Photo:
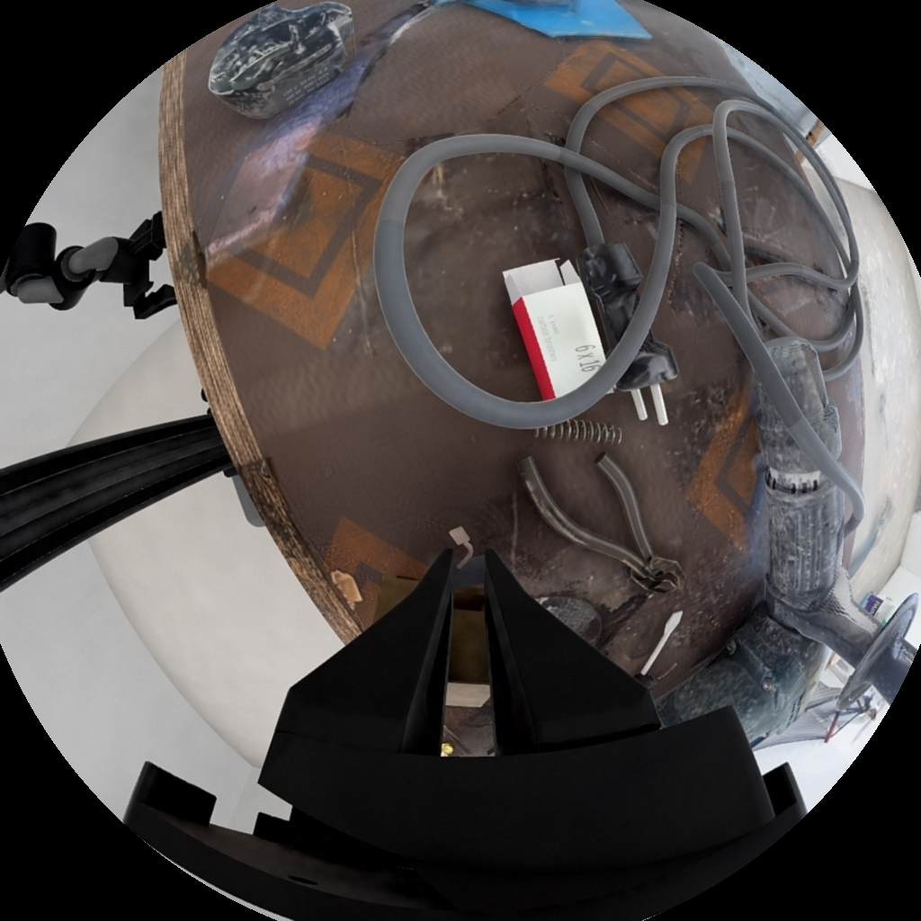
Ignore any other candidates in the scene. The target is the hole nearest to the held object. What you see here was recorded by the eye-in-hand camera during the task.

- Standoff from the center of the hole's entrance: 15.2 mm
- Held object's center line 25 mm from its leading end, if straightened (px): (481, 533)
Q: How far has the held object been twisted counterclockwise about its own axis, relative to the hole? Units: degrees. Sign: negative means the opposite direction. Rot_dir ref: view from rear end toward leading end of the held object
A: +14
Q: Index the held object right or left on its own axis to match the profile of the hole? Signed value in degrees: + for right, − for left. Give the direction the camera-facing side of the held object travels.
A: -14
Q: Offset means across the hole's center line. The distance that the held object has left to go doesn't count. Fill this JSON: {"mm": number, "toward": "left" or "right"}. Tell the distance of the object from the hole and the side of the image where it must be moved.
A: {"mm": 1.7, "toward": "right"}
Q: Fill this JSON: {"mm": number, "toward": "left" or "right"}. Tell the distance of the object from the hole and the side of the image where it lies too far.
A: {"mm": 1.7, "toward": "left"}
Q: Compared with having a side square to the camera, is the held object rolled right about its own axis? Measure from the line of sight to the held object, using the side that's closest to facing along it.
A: Yes
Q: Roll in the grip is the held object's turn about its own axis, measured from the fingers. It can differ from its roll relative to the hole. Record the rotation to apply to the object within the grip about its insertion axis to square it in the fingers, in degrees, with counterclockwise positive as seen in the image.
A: -12°
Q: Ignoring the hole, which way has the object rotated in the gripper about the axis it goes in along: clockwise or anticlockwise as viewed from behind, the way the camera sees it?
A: anticlockwise
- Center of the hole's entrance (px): (467, 601)
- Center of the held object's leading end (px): (468, 580)
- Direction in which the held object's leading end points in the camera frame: [0.04, 0.78, 0.63]
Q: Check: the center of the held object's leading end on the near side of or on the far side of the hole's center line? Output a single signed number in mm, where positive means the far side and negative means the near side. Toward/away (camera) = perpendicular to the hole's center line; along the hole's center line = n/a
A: -0.6
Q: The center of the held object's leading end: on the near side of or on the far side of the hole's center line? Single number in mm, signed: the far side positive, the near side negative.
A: -0.6
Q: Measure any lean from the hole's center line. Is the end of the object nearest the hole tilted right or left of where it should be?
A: right
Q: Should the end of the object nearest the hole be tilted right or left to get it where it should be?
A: left
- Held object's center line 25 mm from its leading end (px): (466, 536)
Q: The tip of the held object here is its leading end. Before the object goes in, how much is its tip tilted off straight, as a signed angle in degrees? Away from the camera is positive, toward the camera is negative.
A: +6°
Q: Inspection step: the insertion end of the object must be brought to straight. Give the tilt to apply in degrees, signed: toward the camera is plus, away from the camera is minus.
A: 6°
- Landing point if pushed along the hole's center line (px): (462, 602)
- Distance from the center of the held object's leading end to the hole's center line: 1.8 mm
